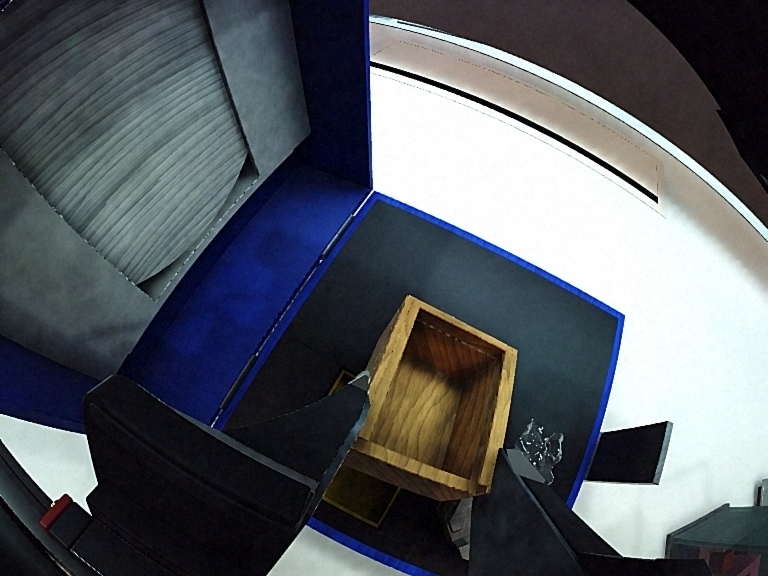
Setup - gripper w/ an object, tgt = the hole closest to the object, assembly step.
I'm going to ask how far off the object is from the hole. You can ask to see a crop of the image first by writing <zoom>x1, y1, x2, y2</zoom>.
<zoom>170, 196, 550, 576</zoom>
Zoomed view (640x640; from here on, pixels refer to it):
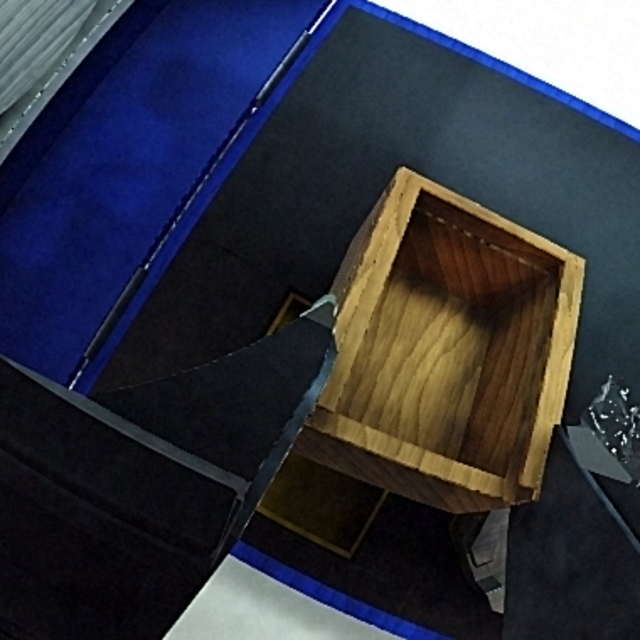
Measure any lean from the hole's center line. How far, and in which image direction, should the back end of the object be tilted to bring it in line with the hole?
16° to the left
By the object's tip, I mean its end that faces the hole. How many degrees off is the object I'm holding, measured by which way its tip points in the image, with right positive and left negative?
-16°
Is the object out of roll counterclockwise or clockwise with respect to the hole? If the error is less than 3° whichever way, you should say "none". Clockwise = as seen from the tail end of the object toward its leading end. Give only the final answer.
Counterclockwise
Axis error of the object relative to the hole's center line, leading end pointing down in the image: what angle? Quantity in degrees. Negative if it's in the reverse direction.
11
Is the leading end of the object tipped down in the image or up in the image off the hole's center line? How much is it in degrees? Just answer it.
Down, 11°
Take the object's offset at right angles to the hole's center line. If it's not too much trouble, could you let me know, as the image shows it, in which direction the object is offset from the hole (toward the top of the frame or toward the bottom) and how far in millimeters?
Toward the top of the frame, 13 mm
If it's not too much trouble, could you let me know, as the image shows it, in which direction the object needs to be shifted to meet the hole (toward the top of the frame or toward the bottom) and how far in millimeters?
Toward the bottom of the frame, 13 mm
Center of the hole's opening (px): (318, 426)
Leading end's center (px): (401, 373)
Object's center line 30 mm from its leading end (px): (460, 332)
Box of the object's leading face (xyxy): [262, 240, 508, 514]
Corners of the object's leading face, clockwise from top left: (351, 240), (508, 315), (455, 514), (262, 438)
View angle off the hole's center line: 2°
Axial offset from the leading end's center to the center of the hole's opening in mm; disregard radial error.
Hard to tell when looking along the axis: probably 14 to 30 mm. A look from the side would settle it.
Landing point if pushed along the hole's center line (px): (394, 378)
